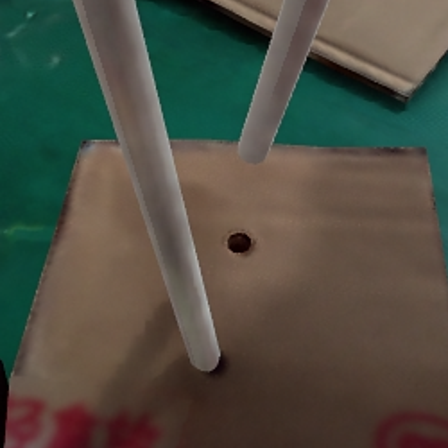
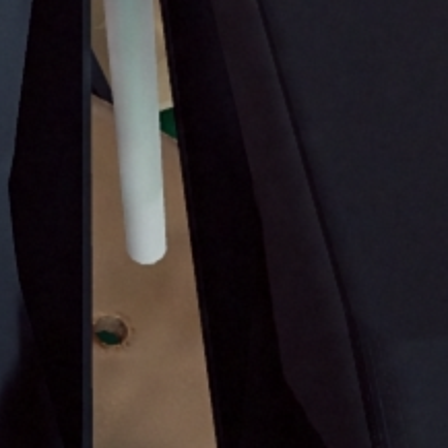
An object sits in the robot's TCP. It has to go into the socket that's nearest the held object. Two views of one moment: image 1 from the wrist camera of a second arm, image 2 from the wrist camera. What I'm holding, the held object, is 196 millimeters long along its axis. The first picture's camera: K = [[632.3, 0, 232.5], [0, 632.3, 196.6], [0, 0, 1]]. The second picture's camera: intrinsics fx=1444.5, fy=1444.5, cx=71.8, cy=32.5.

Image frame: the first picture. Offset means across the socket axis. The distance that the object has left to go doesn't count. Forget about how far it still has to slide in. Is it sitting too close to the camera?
No

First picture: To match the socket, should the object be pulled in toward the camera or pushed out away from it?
Pulled in

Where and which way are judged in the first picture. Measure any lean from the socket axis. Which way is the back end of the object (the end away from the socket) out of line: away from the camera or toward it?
Toward it

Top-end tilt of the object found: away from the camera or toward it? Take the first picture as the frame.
The top end is tilted 12° toward the camera.

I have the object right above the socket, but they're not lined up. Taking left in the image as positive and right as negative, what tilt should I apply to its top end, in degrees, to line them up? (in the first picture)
11°

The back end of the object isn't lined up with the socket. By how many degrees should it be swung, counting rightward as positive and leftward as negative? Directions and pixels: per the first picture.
-11°
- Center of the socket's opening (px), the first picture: [239, 243]
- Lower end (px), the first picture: [251, 153]
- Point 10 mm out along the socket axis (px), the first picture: [238, 208]
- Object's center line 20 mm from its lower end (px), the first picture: [281, 70]
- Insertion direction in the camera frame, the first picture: [0.03, 0.63, 0.77]
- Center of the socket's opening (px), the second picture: [110, 330]
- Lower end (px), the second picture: [146, 249]
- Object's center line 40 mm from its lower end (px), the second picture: [131, 48]
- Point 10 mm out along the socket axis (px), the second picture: [126, 290]
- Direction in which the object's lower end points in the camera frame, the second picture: [0.08, 0.61, 0.79]
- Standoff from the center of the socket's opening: 2.29 cm
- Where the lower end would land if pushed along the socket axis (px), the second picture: [108, 346]
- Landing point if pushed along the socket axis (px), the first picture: [251, 239]
